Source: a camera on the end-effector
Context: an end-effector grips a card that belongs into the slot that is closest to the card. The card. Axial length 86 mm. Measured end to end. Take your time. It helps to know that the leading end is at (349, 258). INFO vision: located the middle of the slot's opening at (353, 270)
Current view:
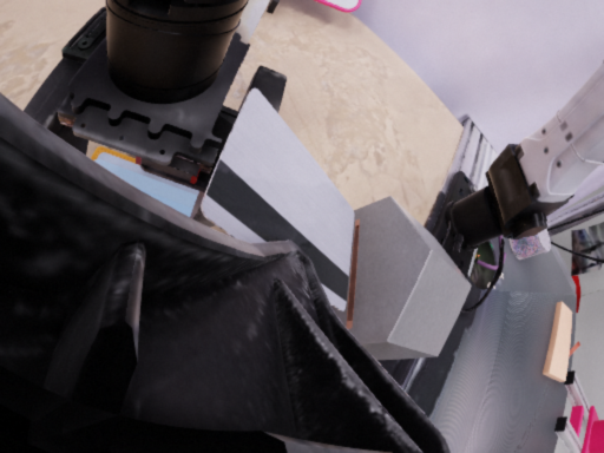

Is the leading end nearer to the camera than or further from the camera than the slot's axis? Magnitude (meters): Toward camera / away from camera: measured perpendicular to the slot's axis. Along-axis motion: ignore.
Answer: nearer, 0.011 m

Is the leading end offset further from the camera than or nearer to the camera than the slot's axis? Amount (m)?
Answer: nearer, 0.011 m

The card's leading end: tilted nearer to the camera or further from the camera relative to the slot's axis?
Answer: further

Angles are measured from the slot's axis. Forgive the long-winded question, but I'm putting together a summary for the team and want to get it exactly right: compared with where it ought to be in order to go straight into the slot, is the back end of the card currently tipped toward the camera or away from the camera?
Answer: Toward

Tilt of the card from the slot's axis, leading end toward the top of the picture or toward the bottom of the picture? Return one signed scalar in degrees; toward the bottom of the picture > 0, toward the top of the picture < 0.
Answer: 9

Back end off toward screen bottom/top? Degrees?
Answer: Toward screen top, 9°
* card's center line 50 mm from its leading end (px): (293, 201)
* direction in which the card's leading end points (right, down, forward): [0.52, 0.49, 0.69]
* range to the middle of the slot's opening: 17.2 cm
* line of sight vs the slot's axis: 45°

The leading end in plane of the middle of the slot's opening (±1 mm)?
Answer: no
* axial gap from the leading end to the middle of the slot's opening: 0.018 m
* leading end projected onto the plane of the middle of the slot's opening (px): (370, 271)
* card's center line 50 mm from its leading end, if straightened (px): (268, 211)
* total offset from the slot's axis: 0.012 m
